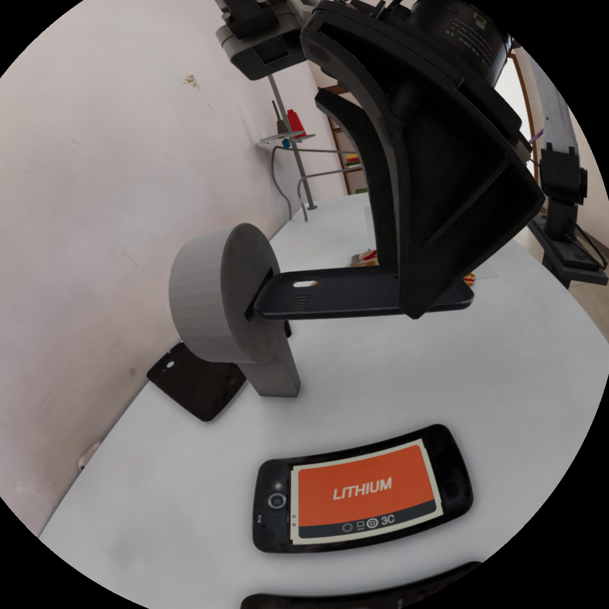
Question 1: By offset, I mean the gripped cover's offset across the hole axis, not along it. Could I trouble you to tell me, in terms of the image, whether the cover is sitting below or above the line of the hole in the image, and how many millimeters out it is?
Below, 1.5 mm
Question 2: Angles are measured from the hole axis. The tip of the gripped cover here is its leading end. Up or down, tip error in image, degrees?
Up 4°
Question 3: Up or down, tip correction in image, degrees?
Down 4°
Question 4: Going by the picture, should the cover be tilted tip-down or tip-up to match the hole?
tip-down
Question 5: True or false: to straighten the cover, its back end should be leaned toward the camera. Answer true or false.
true
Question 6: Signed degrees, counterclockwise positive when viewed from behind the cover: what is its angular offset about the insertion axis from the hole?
-5
